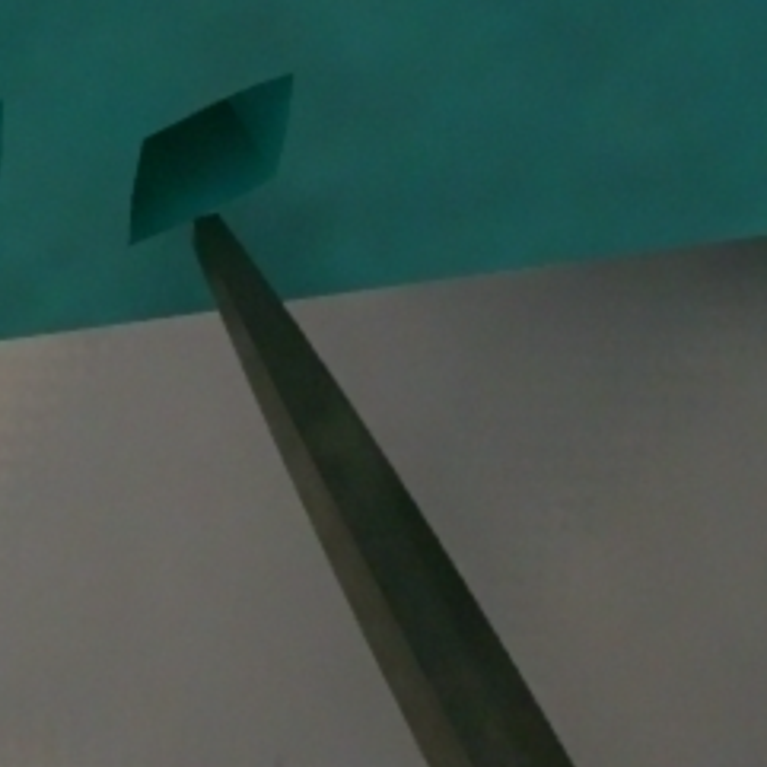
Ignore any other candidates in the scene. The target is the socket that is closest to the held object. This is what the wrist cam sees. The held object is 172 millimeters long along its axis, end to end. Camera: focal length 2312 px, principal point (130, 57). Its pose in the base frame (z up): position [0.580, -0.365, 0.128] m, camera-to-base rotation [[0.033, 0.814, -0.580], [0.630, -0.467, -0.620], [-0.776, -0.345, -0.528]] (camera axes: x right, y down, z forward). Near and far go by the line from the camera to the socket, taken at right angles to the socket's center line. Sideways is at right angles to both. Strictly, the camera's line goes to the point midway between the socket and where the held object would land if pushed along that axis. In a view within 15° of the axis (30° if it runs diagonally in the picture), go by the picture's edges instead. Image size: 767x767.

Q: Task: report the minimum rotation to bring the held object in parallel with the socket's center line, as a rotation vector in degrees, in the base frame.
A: [2, -3, 3]
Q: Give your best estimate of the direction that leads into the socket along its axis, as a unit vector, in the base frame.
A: [-0.90, -0.43, 0.00]
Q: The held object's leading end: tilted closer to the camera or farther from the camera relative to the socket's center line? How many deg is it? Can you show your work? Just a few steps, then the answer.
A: If it were straight, the held object would be seen about 42° from end-on
It's seen about 47° from end-on
Its back end leans 47 - 42 = 5° farther from the camera, so its leading end points closer to the camera
Answer: closer, 5°
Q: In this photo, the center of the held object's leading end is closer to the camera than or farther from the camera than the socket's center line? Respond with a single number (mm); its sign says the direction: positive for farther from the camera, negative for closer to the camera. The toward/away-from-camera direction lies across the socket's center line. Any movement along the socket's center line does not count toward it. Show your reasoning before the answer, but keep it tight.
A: Leading end at (201, 223), socket at (210, 158)
Gap along the axis ≈ 0.9 mm
Pushed straight in, it lands at (196, 214)
Its miss has a component of 41.9 px farther from the camera
Scale that way ≈ 12.89 px/mm
Offset = 41.9 / 12.89 = 3.3 mm
Answer: 3.3
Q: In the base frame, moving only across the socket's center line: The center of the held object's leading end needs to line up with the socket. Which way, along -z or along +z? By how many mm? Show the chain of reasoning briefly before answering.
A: Move right ≈ 2.3 mm, along [-0.37, 0.78, -0.50]
Move farther from the camera ≈ -3.3 mm, along [0.22, -0.45, -0.86]
z: 2.3 × -0.5 + -3.3 × -0.86 = 1.7 mm
Answer: +z, 1.7 mm
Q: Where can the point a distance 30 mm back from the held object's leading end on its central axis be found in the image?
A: (416, 618)
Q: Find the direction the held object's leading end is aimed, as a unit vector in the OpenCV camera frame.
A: [-0.33, -0.59, 0.74]
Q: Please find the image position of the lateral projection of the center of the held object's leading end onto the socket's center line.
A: (215, 167)
